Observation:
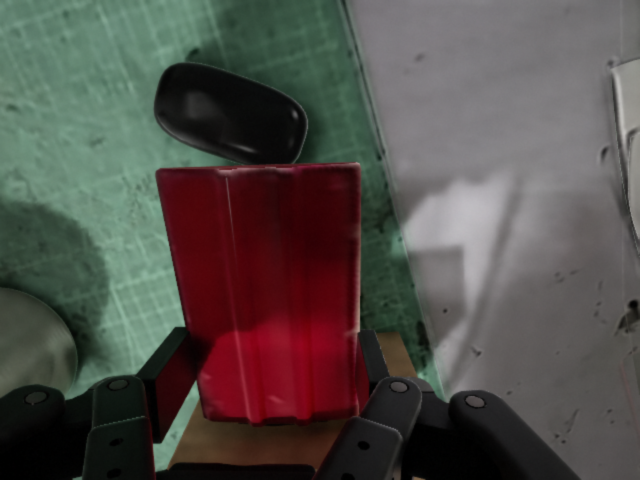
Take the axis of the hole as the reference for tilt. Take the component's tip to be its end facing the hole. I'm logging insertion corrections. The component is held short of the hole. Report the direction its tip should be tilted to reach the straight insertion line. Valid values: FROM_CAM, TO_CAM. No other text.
TO_CAM

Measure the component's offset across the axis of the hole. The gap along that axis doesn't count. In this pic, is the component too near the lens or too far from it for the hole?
Too near

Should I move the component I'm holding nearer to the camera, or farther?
I should move it farther.

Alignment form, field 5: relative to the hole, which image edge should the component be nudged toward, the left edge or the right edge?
Right edge

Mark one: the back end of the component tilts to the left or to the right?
right

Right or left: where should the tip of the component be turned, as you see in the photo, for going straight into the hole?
right

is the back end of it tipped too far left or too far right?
right
